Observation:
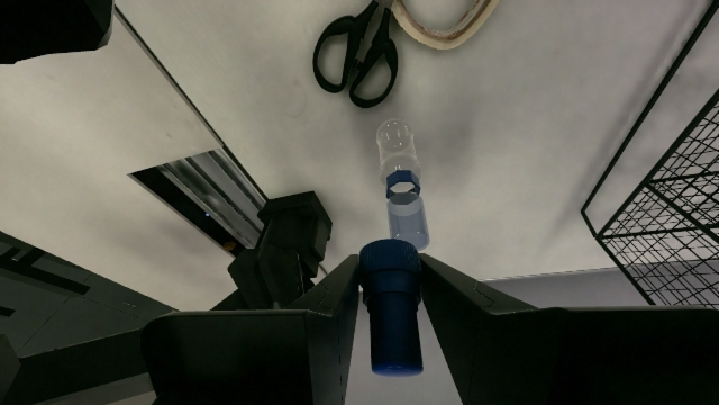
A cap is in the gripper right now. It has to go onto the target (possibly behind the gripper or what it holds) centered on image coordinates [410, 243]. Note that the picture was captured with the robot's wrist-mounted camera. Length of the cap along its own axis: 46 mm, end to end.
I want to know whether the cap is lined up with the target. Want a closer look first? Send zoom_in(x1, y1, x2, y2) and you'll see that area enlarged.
zoom_in(270, 185, 490, 405)
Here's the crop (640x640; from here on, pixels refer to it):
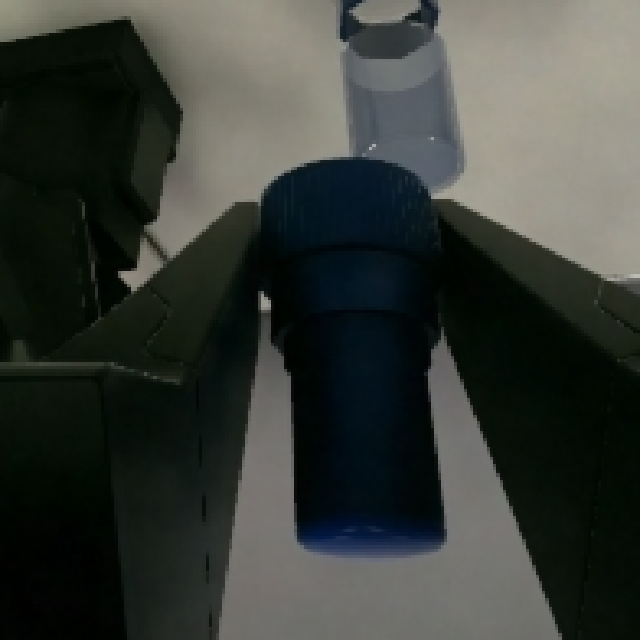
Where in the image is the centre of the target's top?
(408, 170)
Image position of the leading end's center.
(344, 205)
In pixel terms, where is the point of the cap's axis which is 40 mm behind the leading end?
(367, 495)
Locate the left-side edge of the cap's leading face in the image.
(260, 212)
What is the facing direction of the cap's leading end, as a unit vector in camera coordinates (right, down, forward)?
[0.02, -0.72, 0.70]
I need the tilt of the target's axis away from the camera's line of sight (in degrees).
55.5°
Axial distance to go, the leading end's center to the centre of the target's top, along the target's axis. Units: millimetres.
11.6 mm
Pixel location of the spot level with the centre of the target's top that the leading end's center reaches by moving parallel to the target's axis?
(341, 148)
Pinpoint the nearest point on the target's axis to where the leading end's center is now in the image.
(417, 227)
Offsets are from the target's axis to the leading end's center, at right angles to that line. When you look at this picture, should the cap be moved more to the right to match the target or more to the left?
right
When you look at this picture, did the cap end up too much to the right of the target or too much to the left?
left
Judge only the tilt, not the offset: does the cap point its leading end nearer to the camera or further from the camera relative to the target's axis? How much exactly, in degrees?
nearer, 1.0°
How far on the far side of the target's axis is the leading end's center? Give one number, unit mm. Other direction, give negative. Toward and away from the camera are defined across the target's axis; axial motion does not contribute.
-8.2
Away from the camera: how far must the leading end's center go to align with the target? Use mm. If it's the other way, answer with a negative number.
8.2
